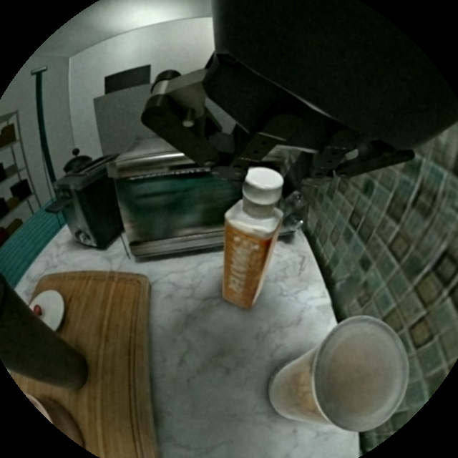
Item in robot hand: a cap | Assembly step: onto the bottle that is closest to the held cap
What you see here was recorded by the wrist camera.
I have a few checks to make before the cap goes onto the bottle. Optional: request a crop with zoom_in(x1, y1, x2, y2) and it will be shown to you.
zoom_in(210, 150, 310, 250)
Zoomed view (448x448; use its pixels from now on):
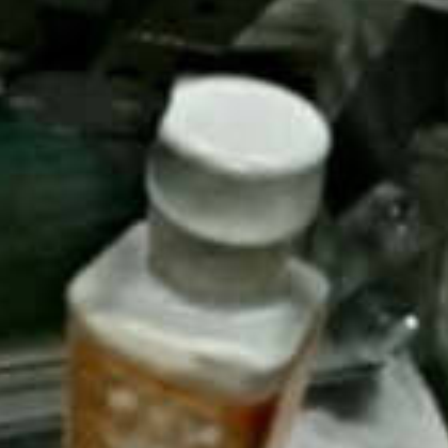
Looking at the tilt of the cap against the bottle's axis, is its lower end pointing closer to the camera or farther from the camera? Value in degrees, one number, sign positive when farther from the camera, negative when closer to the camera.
11
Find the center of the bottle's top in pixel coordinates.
(223, 205)
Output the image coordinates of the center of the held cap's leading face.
(232, 191)
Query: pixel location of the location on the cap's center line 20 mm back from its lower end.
(243, 121)
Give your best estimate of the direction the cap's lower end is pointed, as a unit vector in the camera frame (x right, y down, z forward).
[-0.02, 0.67, 0.74]
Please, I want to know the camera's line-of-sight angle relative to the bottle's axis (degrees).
65°
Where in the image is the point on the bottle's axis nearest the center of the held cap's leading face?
(226, 187)
